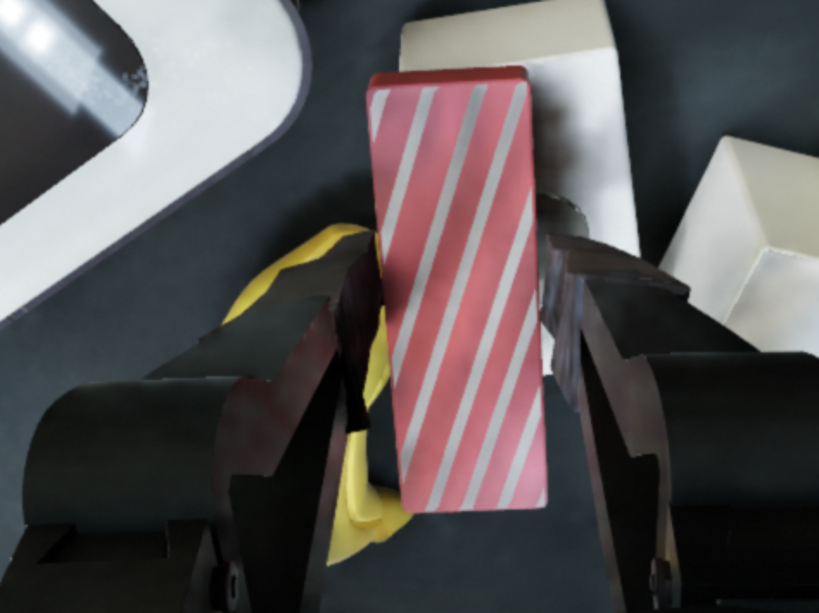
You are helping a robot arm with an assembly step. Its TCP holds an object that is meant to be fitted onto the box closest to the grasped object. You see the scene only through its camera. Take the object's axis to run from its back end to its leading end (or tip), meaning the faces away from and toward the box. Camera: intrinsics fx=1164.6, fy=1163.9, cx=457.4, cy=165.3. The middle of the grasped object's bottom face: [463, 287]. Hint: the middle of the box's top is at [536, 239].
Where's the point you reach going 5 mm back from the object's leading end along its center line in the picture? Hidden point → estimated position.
[462, 299]
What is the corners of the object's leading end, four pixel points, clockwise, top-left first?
[369, 72], [528, 63], [545, 478], [405, 484]
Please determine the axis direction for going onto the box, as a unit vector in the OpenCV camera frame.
[0.00, -0.56, 0.83]
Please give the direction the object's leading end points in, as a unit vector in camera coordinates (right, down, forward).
[0.02, -0.31, 0.95]
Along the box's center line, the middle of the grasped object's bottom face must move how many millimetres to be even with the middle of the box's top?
12.5 mm
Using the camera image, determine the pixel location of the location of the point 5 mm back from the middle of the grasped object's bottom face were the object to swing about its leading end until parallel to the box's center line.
[463, 306]
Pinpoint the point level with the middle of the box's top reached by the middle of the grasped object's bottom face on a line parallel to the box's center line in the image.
[462, 241]
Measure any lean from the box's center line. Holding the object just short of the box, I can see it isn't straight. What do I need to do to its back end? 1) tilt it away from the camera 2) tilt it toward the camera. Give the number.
1
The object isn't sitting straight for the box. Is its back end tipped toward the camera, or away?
Toward
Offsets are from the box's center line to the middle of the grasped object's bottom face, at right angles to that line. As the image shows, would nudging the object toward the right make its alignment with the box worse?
No
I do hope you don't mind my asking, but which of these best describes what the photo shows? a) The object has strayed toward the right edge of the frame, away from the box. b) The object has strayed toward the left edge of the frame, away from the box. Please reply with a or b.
b
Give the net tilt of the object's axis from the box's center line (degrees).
16
